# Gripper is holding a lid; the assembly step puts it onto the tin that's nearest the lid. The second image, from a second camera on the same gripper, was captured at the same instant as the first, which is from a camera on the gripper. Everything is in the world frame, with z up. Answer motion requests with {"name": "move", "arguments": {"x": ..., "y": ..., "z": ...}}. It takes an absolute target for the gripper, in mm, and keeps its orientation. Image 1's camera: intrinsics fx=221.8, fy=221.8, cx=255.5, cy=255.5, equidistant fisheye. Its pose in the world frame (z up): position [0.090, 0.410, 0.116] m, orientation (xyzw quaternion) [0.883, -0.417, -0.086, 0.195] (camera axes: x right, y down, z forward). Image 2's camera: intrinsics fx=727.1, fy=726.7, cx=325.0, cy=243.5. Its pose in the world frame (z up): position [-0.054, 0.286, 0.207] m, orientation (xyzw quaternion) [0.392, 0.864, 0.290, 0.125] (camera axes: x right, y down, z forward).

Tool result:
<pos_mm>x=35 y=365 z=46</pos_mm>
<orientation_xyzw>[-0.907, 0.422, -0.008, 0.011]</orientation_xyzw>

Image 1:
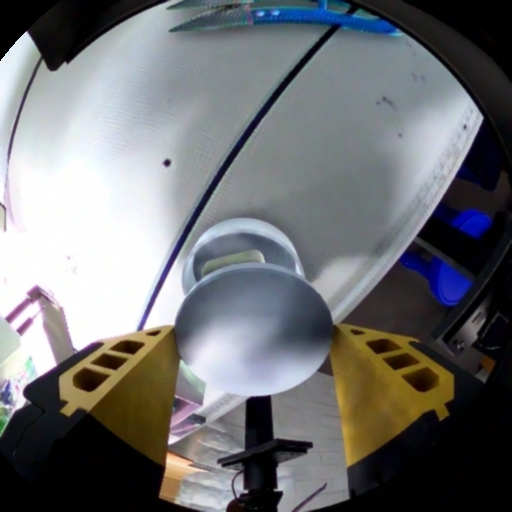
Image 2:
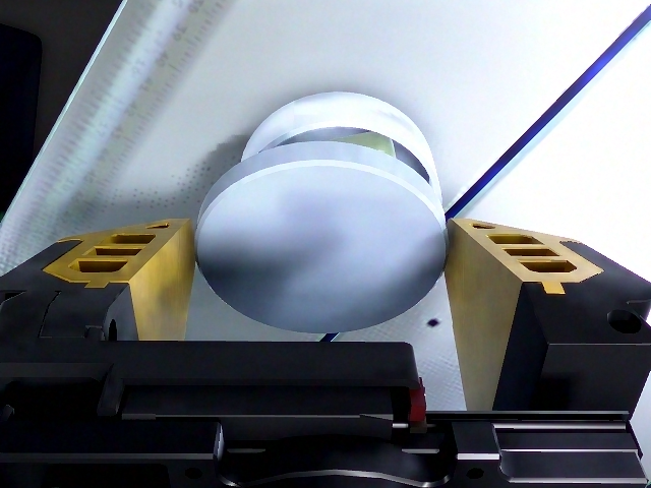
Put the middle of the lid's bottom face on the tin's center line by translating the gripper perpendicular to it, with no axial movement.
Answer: {"name": "move", "arguments": {"x": 38, "y": 375, "z": 46}}

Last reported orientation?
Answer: [-0.907, 0.422, -0.008, 0.011]
